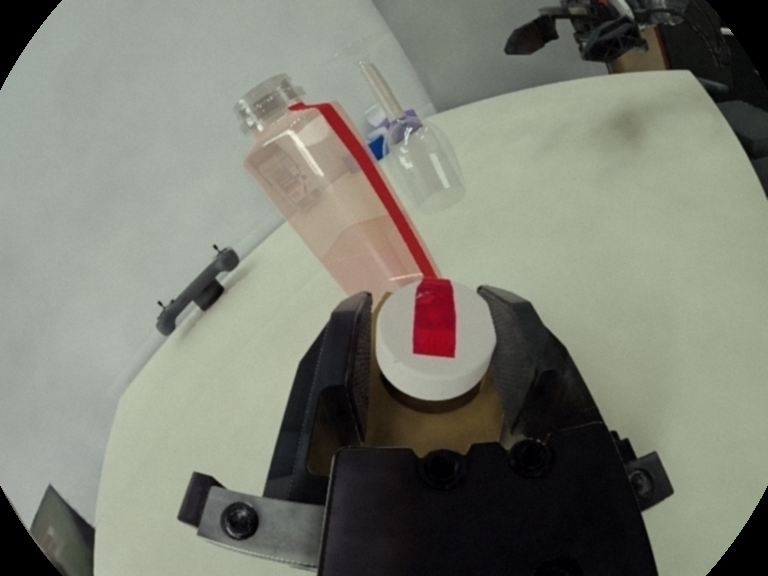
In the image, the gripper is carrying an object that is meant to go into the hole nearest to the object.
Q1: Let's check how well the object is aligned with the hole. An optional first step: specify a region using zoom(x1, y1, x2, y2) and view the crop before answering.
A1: zoom(280, 280, 490, 490)
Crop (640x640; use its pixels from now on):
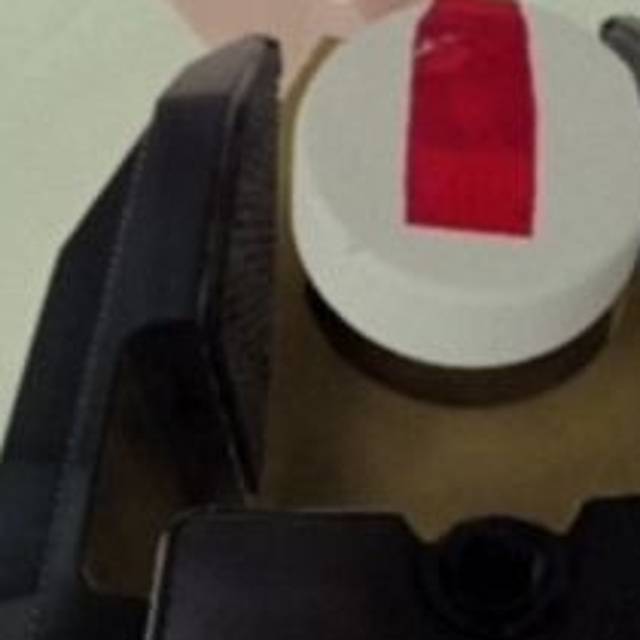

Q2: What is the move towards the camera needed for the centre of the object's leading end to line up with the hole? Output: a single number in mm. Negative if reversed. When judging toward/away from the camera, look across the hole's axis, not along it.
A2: -0.7

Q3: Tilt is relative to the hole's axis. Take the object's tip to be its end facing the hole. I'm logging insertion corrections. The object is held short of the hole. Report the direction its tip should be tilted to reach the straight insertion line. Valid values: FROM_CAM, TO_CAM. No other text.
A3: TO_CAM
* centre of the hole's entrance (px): (467, 257)
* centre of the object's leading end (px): (470, 200)
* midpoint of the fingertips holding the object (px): (463, 37)
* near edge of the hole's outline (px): (441, 406)
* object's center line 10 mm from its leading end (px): (478, 152)
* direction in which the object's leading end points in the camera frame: [0.06, 0.66, 0.75]
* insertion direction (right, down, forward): [0.03, 0.75, 0.66]
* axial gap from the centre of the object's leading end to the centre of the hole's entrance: 12.4 mm
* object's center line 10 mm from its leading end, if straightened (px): (478, 142)
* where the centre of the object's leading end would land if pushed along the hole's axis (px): (460, 261)
